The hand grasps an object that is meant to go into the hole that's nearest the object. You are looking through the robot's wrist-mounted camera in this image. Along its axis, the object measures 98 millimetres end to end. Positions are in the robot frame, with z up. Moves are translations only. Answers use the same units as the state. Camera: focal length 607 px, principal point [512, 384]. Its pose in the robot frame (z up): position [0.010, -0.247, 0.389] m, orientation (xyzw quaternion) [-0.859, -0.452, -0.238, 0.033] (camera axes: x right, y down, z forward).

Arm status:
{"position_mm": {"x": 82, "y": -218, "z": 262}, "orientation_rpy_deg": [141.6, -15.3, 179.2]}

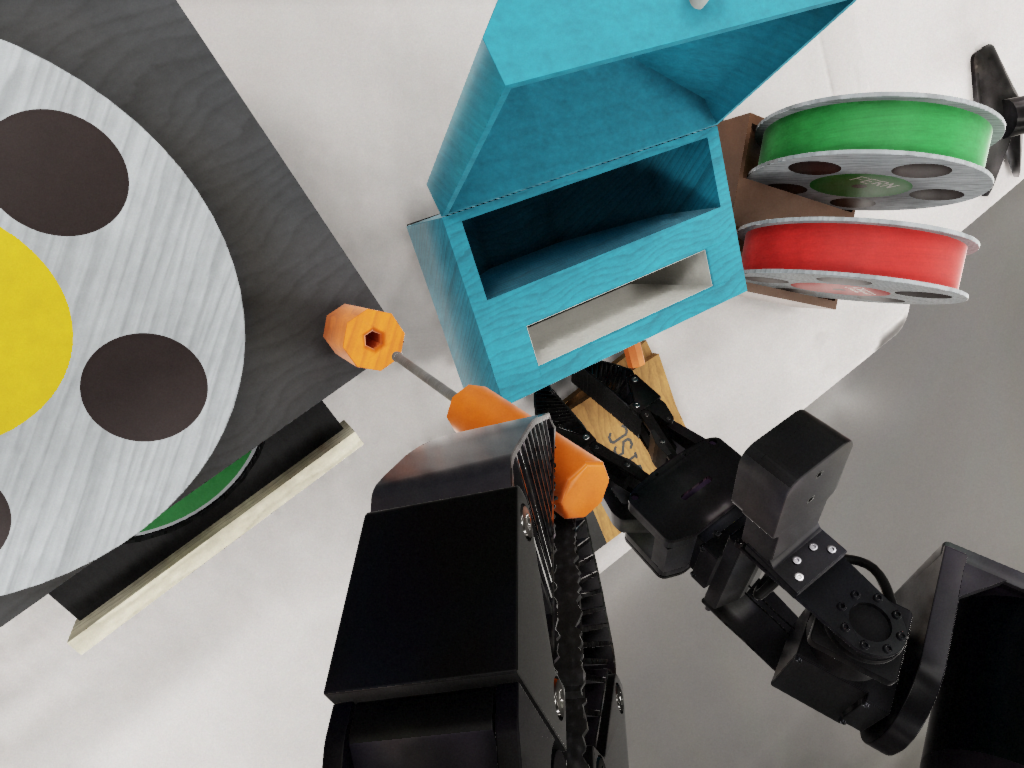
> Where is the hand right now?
{"x": 82, "y": -218, "z": 262}
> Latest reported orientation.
[141.6, -15.3, 179.2]
